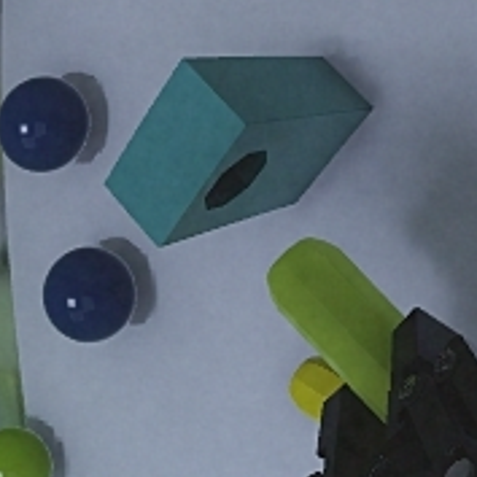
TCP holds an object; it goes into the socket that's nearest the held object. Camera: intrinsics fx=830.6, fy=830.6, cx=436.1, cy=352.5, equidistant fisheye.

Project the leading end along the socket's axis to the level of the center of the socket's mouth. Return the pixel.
(216, 180)
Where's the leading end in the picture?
(287, 257)
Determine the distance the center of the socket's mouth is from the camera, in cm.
20.7 cm
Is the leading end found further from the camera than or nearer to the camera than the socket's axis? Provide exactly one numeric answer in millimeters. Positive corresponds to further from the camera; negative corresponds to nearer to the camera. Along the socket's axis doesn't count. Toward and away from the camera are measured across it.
-9.5
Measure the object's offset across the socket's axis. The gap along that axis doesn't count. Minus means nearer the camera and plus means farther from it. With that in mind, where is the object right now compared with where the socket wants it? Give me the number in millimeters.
-9.5 mm
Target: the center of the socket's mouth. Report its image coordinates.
(236, 180)
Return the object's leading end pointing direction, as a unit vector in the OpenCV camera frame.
[-0.69, -0.72, 0.02]
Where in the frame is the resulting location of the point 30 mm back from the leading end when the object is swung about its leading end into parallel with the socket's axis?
(376, 353)
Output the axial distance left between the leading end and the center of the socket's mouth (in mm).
25.7 mm
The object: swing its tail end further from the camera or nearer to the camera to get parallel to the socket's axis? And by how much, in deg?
0°
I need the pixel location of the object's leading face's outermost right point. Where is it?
(312, 234)
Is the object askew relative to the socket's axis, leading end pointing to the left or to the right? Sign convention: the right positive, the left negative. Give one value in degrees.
-1
